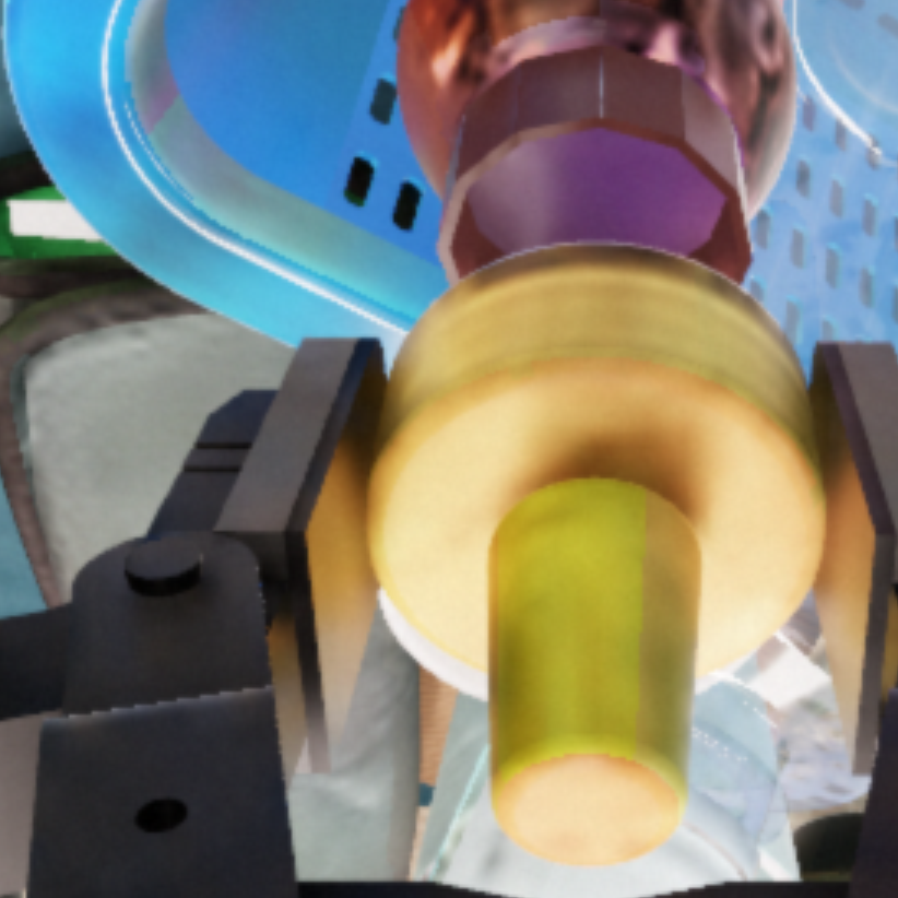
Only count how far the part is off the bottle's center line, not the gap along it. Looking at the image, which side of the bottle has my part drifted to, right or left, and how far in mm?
Right, 0.6 mm
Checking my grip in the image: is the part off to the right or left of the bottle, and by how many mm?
Right, 0.6 mm
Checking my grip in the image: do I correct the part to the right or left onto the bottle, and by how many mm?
Left, 0.6 mm
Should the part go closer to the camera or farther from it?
Farther
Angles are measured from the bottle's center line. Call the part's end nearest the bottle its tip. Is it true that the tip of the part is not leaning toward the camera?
Yes
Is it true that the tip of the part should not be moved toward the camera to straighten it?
No
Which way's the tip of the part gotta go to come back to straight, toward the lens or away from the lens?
Toward
